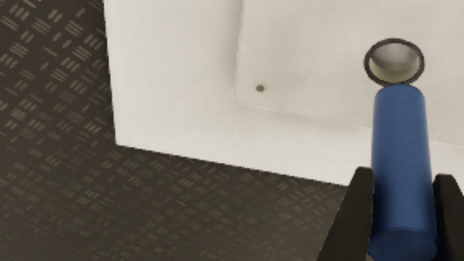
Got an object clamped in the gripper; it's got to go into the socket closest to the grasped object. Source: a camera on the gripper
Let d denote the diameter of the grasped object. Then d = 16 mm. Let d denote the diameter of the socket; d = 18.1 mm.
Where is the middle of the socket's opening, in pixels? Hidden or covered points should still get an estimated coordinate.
x=394, y=64
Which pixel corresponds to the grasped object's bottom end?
x=399, y=102
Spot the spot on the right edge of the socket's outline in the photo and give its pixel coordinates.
x=420, y=63
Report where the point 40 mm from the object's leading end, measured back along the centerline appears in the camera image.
x=401, y=215
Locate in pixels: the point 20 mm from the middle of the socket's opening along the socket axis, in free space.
x=395, y=101
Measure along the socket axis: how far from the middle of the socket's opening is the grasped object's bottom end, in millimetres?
24.3 mm
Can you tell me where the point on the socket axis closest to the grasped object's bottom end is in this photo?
x=395, y=111
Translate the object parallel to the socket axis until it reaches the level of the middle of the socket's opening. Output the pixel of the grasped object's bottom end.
x=398, y=55
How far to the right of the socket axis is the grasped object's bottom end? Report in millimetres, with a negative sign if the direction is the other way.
1.3
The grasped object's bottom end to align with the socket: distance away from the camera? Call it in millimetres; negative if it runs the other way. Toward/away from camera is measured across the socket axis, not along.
3.7
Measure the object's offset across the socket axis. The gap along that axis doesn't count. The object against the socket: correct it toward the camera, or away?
away
